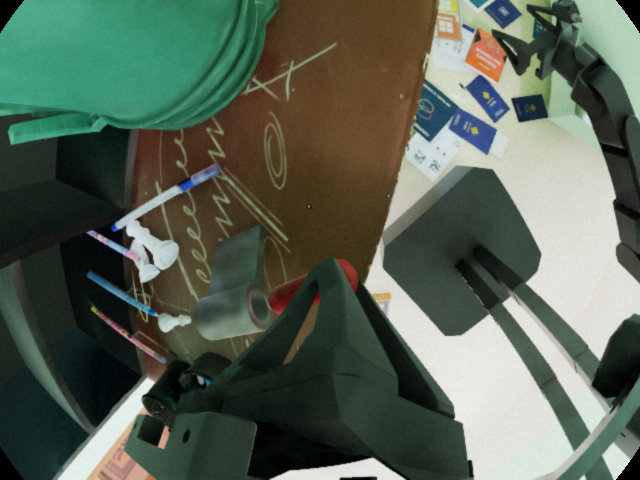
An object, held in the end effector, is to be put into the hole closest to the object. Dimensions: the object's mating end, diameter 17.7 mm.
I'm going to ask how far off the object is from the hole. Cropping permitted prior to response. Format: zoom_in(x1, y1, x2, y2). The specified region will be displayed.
zoom_in(230, 260, 330, 360)
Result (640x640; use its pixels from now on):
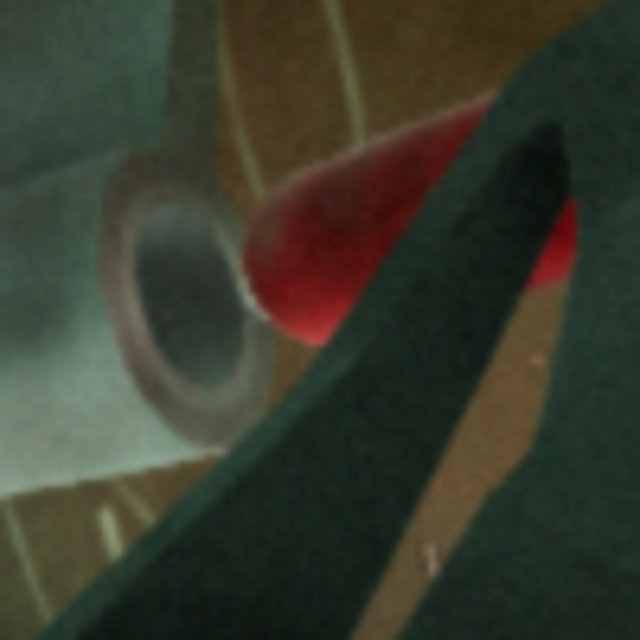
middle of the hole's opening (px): [191, 296]
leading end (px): [271, 278]
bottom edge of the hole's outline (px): [218, 388]
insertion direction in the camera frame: [-0.91, 0.32, 0.25]
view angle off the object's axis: 35°
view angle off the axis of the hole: 59°
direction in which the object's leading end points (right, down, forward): [-0.68, 0.37, 0.64]
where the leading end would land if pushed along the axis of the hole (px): [231, 288]
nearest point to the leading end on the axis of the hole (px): [232, 285]

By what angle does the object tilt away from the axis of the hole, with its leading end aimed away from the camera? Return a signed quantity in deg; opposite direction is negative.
26

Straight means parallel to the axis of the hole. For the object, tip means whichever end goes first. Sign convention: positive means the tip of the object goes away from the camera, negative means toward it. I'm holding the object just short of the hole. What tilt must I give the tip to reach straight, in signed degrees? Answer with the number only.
-26

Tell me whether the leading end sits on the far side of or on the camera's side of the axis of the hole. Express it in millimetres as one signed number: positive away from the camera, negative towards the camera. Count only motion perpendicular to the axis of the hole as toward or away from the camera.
8

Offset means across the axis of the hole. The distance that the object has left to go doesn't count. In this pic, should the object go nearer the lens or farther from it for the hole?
Nearer
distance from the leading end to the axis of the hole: 8 mm
